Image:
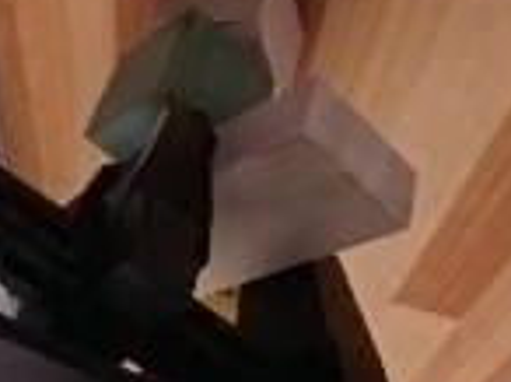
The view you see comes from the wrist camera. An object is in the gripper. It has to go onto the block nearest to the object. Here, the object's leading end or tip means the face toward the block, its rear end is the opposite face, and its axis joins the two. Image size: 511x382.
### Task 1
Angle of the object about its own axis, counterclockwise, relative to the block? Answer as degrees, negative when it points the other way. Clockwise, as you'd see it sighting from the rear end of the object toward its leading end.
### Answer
1
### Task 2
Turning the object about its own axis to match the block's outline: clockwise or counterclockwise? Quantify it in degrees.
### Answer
1° clockwise
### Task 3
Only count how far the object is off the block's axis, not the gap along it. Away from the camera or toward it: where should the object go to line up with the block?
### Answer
Away from it
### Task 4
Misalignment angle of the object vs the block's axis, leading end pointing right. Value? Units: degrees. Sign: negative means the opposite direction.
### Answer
1
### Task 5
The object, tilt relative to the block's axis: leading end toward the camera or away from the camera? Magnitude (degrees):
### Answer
0°
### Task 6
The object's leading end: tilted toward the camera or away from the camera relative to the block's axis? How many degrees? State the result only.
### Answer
0°
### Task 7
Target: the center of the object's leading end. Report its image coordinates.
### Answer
[209, 197]
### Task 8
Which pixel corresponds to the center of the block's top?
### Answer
[165, 152]
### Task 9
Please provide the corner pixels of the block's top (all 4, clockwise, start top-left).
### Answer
[78, 137], [159, 87], [254, 168], [170, 206]
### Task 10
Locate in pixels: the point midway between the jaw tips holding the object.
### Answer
[228, 202]
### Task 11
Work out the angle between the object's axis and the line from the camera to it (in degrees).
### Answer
55
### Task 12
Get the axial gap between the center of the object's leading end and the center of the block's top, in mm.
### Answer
10.9
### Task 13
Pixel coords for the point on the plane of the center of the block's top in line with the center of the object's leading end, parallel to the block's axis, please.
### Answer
[221, 159]
